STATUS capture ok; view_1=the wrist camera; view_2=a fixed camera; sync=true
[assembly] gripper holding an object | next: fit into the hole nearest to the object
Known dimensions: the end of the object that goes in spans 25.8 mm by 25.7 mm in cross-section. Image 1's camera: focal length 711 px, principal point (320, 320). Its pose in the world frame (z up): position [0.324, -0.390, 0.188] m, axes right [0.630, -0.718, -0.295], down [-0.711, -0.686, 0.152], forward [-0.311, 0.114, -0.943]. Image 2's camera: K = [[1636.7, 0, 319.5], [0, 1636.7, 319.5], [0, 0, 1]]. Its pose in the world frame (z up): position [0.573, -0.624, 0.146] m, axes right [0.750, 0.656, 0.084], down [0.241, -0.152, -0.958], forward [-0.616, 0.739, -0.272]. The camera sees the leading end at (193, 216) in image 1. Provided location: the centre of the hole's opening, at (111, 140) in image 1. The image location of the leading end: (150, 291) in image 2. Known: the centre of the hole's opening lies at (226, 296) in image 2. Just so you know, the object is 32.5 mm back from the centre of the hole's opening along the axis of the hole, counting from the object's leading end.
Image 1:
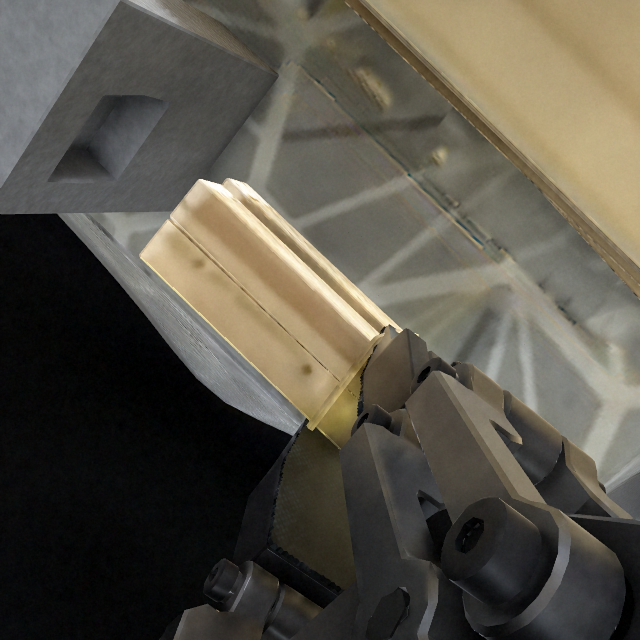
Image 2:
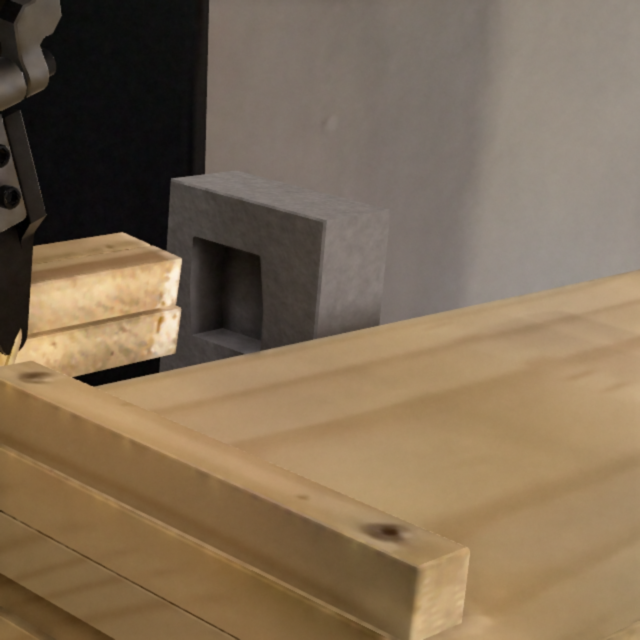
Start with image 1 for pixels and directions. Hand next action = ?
Turn the object 5.4 deg anticlockwise, as seen from its tail end. Shift the object 7 mm further from the camera. Then guide it straight in.
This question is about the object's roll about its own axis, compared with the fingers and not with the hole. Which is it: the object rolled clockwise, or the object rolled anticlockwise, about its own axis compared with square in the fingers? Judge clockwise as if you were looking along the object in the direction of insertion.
Clockwise
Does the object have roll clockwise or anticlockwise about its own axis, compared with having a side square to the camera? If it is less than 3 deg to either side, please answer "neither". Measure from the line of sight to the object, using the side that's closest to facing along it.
Anticlockwise
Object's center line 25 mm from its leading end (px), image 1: (266, 285)
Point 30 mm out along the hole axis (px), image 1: (192, 217)
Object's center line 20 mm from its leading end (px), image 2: (93, 302)
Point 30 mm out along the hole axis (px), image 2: (148, 312)
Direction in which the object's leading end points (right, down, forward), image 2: [0.65, -0.15, 0.74]
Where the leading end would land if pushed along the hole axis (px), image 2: (234, 275)
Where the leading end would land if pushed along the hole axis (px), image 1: (102, 128)
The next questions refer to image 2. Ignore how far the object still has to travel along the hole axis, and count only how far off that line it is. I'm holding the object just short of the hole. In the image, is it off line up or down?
up
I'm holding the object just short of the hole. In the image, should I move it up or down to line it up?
down
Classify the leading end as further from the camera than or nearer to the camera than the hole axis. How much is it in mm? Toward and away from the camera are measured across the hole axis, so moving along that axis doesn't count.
5 mm nearer
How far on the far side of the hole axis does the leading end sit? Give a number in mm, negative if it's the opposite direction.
-5
